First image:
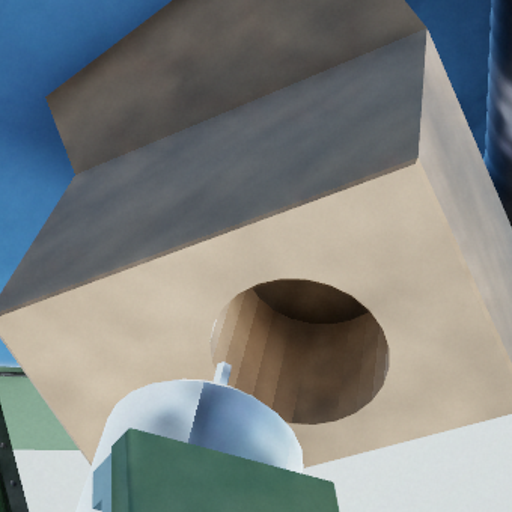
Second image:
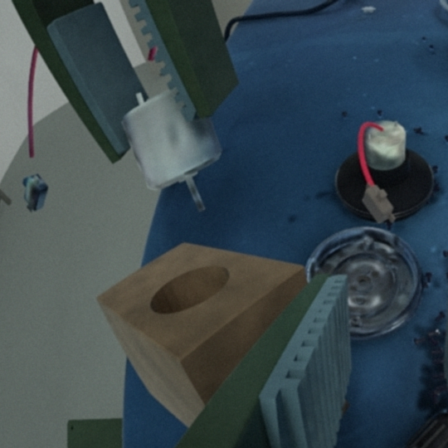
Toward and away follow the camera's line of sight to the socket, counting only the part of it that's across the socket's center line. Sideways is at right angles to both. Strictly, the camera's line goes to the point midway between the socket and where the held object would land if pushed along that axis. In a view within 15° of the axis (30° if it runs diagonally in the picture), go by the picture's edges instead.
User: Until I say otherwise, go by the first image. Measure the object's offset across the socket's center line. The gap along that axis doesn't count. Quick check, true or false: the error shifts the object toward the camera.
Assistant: True
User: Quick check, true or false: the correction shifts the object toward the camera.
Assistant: False
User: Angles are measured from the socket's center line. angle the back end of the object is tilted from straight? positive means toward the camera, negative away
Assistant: -8°
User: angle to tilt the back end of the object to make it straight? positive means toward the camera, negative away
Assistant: +8°
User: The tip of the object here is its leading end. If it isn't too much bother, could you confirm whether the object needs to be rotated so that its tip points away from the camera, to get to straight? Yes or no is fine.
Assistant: Yes
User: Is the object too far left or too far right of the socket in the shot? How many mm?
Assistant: Left, 9.5 mm
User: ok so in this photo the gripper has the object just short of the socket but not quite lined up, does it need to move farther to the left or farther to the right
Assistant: farther to the right
